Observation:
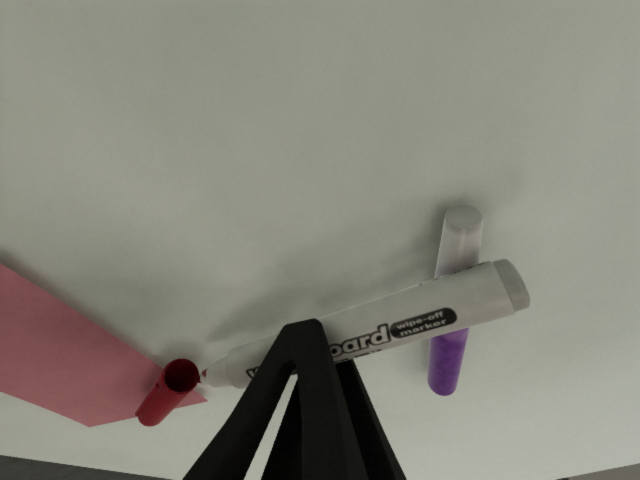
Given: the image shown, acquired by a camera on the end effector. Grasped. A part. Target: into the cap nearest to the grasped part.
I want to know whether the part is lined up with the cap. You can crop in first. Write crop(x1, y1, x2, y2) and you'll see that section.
crop(150, 330, 270, 450)
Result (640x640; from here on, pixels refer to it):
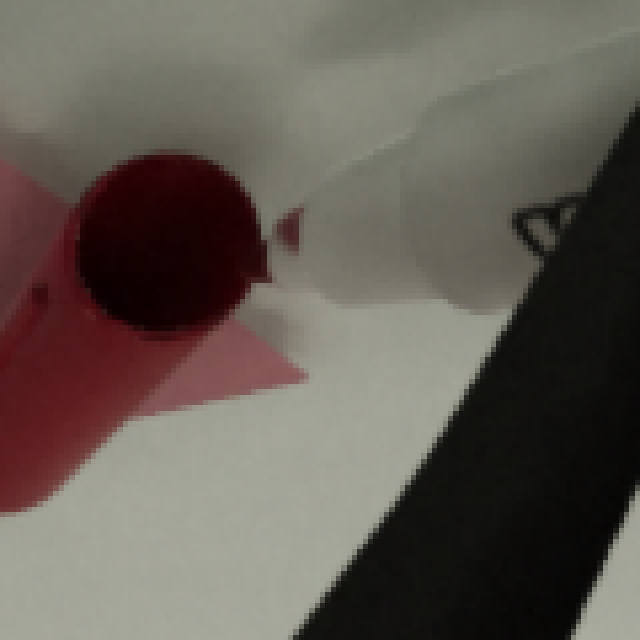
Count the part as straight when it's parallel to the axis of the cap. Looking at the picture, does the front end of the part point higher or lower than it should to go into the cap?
higher
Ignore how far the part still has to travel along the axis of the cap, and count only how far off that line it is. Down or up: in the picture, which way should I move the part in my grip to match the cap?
up
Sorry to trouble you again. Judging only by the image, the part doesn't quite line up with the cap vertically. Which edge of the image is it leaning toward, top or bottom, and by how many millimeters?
Bottom, 2.4 mm
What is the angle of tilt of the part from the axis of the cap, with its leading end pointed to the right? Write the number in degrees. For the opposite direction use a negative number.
-24
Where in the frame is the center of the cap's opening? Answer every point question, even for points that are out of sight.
(167, 242)
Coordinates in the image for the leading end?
(239, 270)
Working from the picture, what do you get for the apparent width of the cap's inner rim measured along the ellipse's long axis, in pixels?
177
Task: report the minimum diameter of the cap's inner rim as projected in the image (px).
165
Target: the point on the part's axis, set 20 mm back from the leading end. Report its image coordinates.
(426, 213)
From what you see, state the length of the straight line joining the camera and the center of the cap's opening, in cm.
16.0 cm
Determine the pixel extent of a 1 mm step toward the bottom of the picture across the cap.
12.5
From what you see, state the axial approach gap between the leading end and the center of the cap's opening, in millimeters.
3.9
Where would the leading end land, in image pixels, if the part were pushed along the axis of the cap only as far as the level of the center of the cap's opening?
(222, 289)
